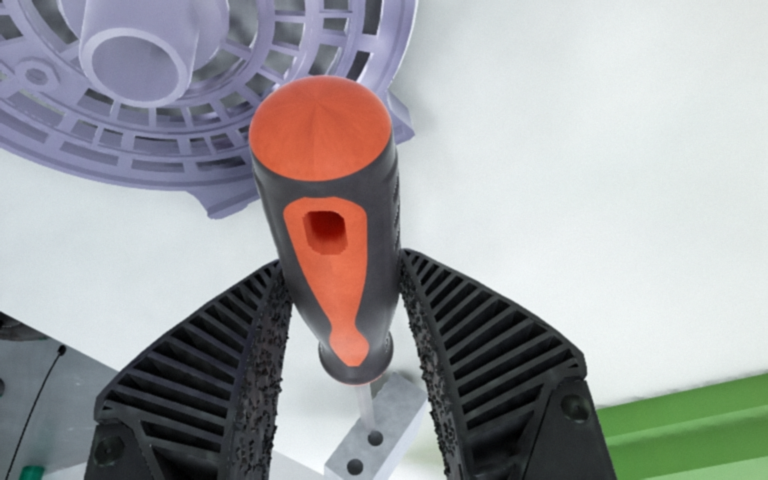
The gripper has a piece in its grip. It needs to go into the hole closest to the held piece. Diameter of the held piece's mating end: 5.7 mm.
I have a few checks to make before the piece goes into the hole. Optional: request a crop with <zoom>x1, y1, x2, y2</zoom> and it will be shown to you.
<zoom>320, 370, 420, 470</zoom>
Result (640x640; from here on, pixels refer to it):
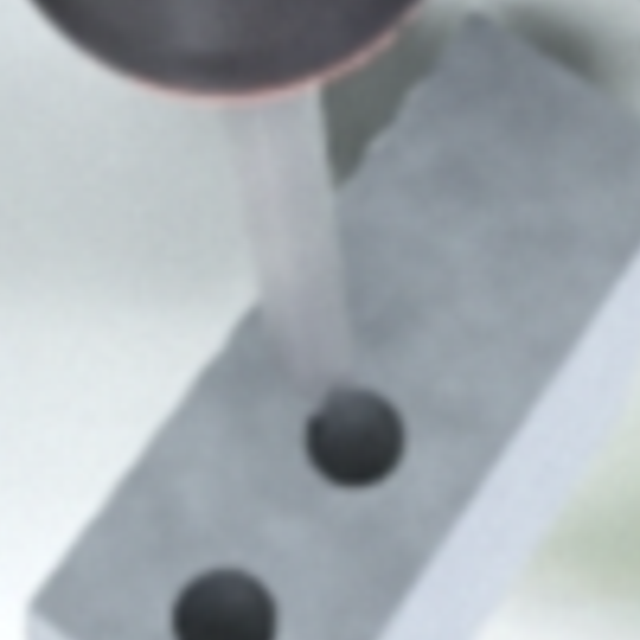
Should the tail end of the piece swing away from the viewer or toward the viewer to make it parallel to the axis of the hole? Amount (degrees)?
8 degrees away
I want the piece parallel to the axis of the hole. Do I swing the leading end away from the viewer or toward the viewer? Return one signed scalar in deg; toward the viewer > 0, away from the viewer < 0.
+8
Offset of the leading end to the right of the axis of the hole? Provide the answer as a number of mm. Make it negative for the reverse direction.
-3.2
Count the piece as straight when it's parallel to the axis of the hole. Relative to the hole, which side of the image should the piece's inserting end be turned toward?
Left
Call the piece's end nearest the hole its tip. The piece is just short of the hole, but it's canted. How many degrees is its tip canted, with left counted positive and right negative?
-5°
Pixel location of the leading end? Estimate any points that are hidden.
[318, 395]
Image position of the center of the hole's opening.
[354, 437]
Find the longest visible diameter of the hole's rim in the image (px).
102
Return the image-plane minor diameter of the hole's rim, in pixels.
98
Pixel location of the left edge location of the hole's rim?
[304, 428]
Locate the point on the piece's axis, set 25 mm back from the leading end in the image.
[302, 294]
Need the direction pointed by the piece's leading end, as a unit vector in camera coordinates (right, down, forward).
[0.02, 0.57, 0.82]
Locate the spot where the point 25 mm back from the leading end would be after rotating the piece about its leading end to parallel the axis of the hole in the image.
[340, 245]
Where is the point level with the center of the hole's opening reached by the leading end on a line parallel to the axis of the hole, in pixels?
[311, 438]
